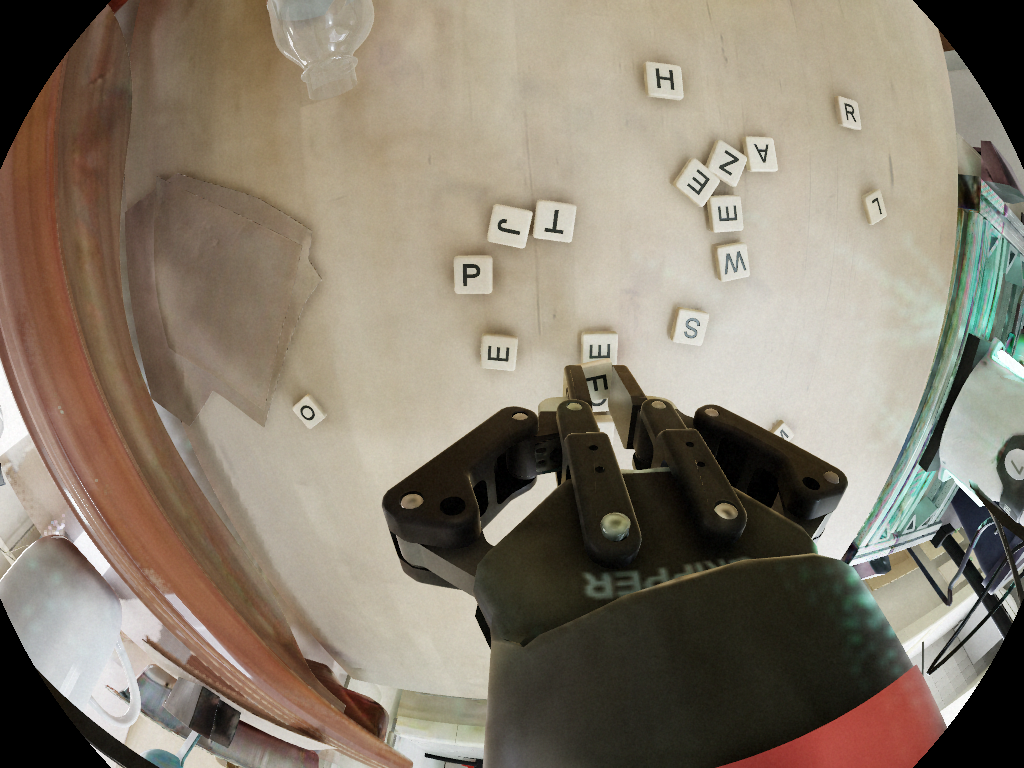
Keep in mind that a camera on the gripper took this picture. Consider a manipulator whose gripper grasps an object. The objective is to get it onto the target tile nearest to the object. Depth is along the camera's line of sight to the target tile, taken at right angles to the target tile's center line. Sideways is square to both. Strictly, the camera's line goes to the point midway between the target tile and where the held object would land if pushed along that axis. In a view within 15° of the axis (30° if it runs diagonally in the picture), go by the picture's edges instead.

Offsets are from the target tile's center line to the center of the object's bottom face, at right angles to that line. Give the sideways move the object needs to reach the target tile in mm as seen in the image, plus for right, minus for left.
+8.4 mm
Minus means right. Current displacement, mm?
8.4 mm
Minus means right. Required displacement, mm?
-8.4 mm
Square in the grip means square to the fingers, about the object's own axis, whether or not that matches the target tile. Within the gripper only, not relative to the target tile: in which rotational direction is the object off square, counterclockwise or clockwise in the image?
Counterclockwise
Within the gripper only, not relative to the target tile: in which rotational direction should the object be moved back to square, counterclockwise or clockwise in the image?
Clockwise
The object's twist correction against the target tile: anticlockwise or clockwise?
The twist correction is clockwise.
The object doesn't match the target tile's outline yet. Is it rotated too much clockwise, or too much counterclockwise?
It's rotated too much counterclockwise.
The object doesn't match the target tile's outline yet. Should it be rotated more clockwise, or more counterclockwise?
It should be rotated more clockwise.
